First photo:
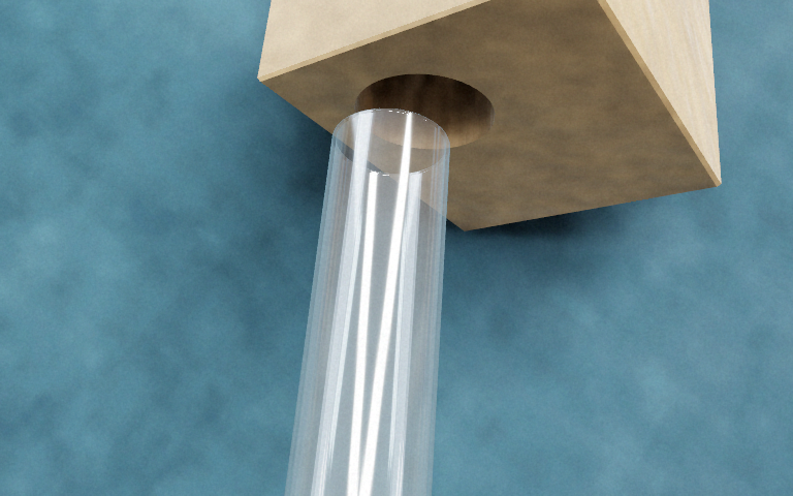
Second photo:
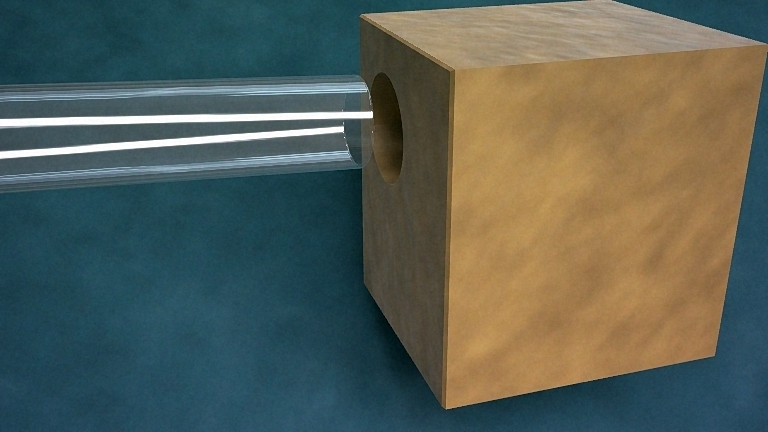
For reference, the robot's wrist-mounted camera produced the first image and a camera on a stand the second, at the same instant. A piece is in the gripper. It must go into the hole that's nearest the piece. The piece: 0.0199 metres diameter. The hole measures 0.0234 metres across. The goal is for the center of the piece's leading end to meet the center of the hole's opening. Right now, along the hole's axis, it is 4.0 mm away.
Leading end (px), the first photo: (391, 143)
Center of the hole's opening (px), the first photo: (424, 114)
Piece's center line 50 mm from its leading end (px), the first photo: (363, 439)
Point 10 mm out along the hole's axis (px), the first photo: (419, 168)
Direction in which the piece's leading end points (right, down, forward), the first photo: [0.07, -0.89, 0.45]
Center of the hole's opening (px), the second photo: (385, 128)
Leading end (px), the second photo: (358, 121)
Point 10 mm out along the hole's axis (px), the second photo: (338, 133)
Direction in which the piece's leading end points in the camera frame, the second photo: [0.93, -0.09, 0.35]
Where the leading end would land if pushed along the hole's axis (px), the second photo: (376, 120)
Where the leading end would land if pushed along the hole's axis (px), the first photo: (393, 122)

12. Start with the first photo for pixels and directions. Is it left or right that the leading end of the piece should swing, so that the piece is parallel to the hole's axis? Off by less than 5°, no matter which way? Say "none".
none

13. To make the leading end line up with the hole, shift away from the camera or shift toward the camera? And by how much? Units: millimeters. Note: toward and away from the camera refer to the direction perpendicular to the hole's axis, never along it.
Toward, 3.6 mm

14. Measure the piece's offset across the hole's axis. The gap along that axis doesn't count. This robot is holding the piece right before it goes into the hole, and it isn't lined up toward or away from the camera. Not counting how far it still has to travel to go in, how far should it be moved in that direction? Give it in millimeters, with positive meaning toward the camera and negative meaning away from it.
+3.6 mm

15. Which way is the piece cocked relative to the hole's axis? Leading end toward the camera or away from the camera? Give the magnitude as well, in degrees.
Away, 5°

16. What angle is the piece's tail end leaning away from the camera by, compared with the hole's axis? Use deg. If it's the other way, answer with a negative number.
-5

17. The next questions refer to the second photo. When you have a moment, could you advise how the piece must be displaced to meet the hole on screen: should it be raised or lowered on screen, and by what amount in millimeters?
Lowered, 2.0 mm

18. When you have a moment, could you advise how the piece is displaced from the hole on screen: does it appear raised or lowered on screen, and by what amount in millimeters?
Raised, 2.0 mm

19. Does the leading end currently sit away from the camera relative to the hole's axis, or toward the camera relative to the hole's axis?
Away
